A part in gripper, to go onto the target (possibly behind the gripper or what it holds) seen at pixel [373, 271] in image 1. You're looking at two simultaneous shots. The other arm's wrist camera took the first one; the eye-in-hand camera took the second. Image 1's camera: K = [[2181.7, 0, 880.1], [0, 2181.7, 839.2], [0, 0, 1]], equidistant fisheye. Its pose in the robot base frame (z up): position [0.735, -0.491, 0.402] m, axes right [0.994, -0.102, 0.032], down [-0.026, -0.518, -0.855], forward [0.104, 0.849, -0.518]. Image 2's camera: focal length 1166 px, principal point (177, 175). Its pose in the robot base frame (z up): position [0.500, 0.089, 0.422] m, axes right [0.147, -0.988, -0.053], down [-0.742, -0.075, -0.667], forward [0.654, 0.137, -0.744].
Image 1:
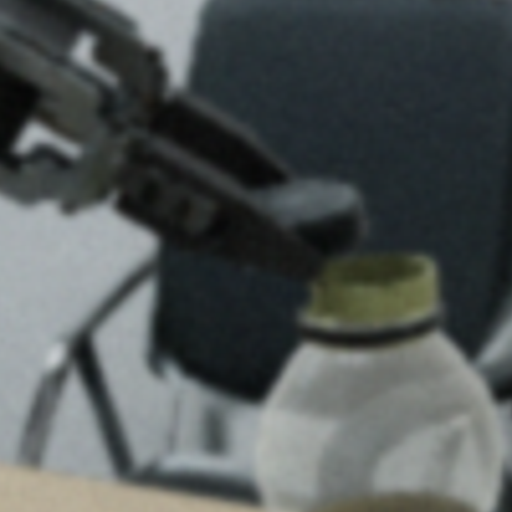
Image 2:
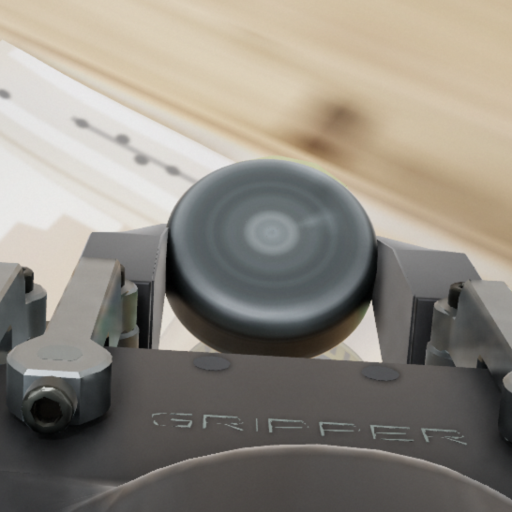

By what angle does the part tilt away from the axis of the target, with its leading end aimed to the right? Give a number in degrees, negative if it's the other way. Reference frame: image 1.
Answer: 3
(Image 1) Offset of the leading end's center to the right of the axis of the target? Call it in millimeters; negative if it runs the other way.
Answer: -21.7
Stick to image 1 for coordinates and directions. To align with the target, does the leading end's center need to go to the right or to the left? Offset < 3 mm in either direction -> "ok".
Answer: right
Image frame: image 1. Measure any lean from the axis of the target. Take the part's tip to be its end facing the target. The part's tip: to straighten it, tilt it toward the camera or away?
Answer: Toward, by 3°.
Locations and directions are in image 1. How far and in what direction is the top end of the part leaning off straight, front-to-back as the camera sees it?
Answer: 3° toward the camera
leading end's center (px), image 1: (294, 244)
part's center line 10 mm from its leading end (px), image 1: (290, 211)
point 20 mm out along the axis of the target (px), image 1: (369, 203)
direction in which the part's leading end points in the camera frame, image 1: [0.01, 0.82, 0.57]
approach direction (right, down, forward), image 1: [-0.03, 0.86, 0.52]
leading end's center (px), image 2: (267, 273)
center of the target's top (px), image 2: (275, 216)
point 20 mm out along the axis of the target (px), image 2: (276, 152)
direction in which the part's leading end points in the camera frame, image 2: [0.00, 0.63, 0.78]
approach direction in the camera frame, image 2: [0.05, 0.67, 0.74]
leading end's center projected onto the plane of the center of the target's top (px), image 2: (267, 300)
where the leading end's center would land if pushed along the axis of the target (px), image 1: (296, 275)
